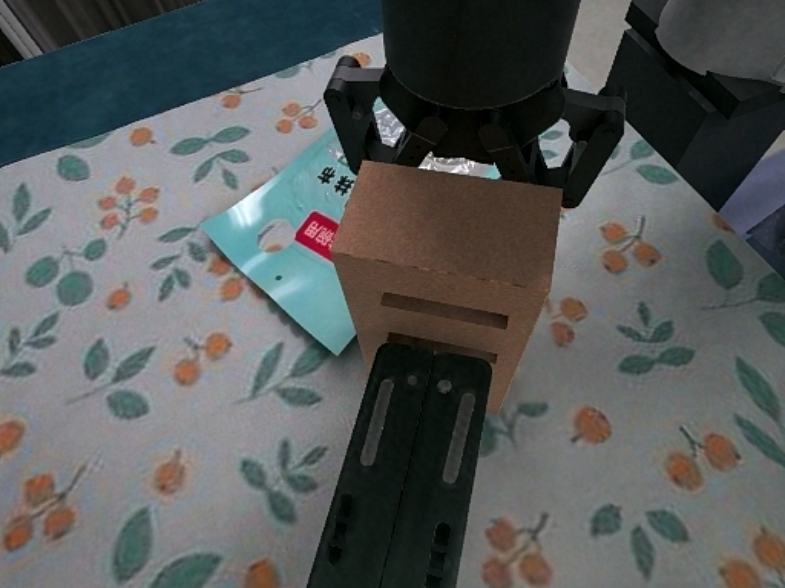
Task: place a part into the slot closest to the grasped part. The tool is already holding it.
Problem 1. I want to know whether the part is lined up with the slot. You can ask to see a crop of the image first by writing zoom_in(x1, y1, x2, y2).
zoom_in(310, 228, 670, 588)
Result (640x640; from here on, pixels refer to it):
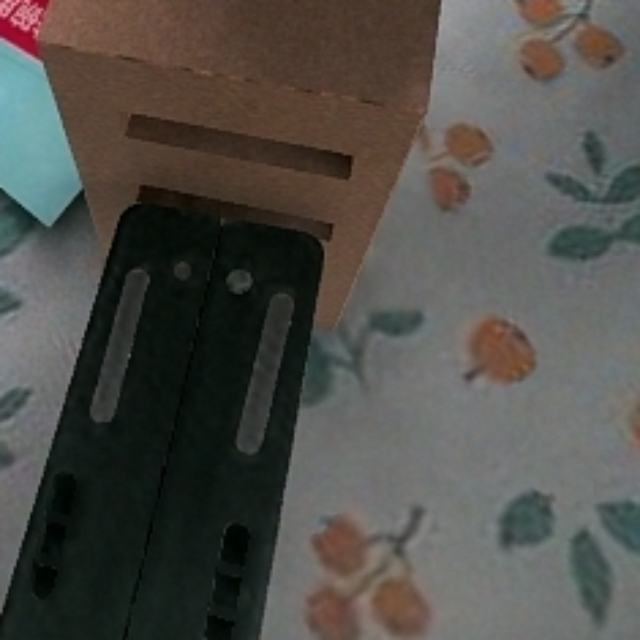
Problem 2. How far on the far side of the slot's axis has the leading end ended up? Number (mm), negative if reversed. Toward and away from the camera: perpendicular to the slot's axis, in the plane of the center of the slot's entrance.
-2.4
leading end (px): (224, 226)
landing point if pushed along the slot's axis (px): (228, 208)
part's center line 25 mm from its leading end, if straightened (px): (206, 306)
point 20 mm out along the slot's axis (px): (217, 273)
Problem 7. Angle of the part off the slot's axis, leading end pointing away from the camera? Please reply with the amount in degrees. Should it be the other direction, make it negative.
2
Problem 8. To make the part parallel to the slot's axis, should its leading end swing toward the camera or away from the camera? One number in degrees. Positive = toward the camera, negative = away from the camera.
2
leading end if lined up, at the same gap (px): (227, 230)
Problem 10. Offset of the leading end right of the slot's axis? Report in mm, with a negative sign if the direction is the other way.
-1.0
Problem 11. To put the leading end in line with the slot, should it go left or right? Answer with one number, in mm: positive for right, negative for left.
1.0
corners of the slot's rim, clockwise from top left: (131, 181), (335, 223), (329, 241), (135, 201)
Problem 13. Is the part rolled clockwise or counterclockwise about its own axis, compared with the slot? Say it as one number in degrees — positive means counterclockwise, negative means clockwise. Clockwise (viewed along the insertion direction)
4
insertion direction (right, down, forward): [0.25, -0.86, 0.45]
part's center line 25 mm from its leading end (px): (206, 304)
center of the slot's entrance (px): (231, 212)
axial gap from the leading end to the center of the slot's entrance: 6.0 mm
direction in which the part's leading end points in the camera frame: [0.25, -0.84, 0.48]
